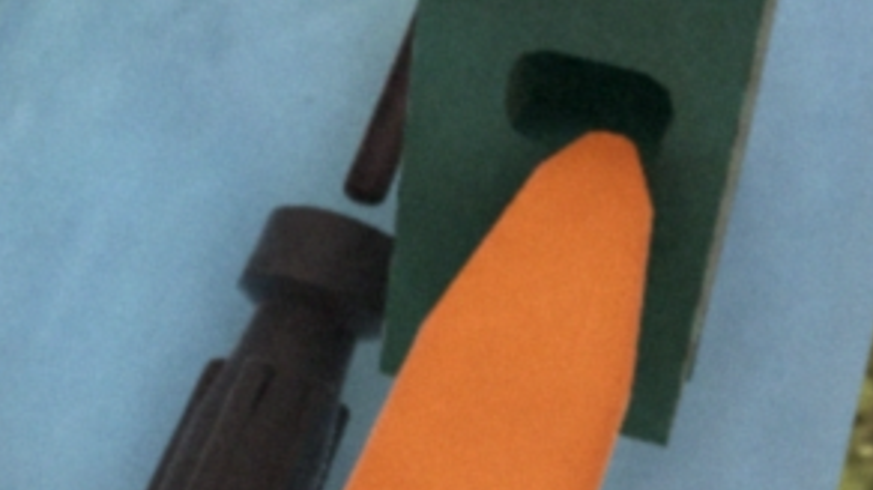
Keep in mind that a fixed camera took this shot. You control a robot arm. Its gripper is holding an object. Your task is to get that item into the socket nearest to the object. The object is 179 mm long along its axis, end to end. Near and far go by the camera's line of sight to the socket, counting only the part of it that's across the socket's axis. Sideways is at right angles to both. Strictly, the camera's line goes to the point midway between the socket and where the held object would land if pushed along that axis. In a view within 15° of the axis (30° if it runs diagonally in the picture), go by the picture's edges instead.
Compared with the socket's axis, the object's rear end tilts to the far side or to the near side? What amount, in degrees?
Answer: Far side, 5.4°

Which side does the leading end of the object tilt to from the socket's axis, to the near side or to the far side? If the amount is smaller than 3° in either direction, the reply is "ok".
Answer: Near side

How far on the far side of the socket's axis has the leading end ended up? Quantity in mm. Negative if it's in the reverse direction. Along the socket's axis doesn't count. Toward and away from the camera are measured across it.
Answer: 3
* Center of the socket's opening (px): [588, 108]
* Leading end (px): [609, 154]
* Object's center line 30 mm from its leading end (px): [518, 382]
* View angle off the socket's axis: 32.4°
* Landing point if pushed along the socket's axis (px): [610, 151]
